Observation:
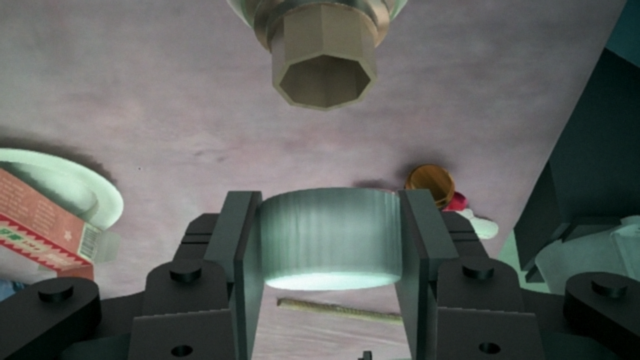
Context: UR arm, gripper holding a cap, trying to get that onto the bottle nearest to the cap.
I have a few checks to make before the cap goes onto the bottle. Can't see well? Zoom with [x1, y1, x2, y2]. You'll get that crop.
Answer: [100, 0, 430, 330]
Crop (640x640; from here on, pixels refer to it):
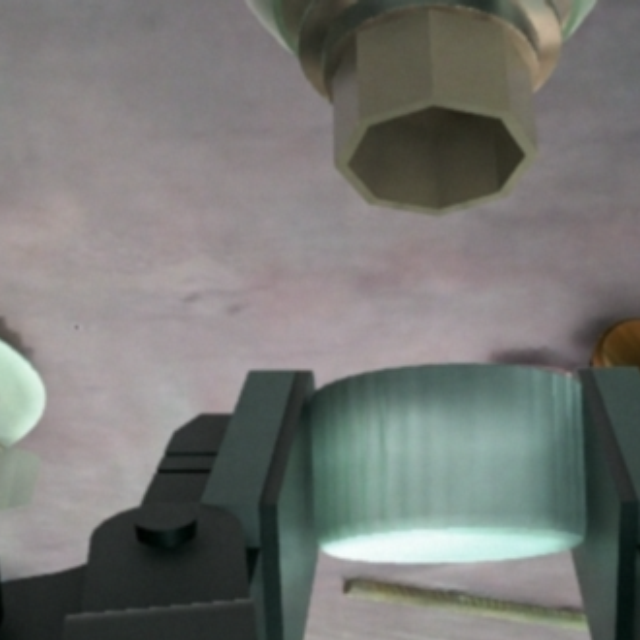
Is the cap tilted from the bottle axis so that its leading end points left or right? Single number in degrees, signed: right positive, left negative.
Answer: 0.9
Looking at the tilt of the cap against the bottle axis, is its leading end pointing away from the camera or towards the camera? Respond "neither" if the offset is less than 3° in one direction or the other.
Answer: towards
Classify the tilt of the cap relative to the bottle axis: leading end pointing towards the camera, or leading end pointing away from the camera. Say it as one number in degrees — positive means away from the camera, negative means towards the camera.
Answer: -13.5
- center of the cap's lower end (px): [446, 394]
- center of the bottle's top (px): [436, 160]
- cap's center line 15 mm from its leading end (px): [452, 536]
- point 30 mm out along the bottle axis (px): [449, 394]
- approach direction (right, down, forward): [-0.04, -0.88, 0.47]
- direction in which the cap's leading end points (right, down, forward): [-0.03, -0.97, 0.25]
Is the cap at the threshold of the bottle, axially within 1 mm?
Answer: no
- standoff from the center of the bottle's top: 30 mm
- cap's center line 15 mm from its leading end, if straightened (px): [453, 527]
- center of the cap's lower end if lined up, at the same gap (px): [449, 393]
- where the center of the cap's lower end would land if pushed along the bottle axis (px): [434, 161]
